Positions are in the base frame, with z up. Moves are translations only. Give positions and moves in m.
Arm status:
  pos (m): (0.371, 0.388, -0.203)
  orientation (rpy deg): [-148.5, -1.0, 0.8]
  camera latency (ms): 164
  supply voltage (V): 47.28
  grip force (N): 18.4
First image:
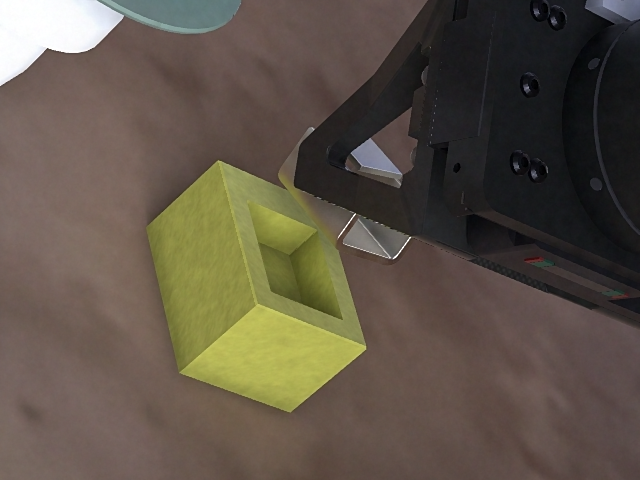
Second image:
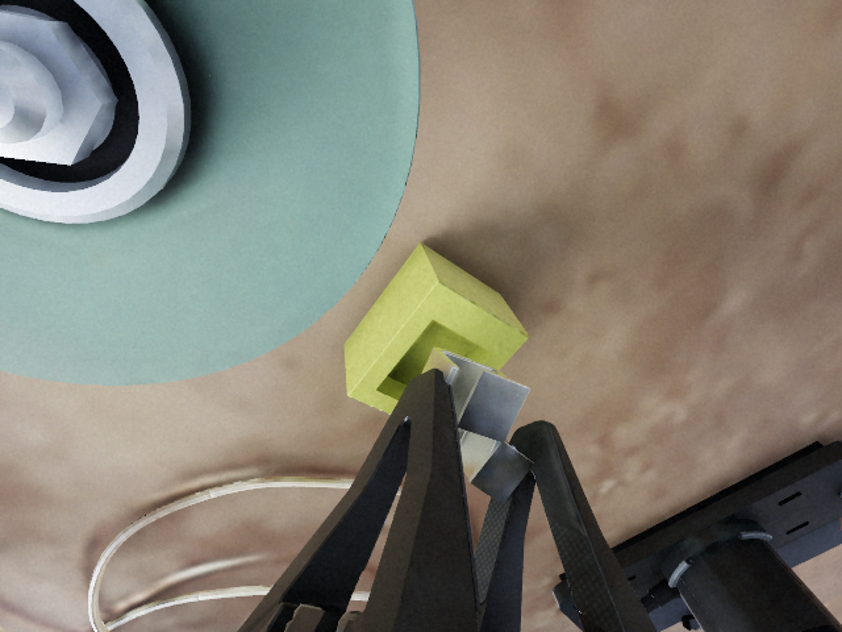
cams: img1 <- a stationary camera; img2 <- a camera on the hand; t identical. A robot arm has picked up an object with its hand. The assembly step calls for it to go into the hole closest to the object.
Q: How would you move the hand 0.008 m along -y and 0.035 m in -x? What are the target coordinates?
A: (0.336, 0.380, -0.203)
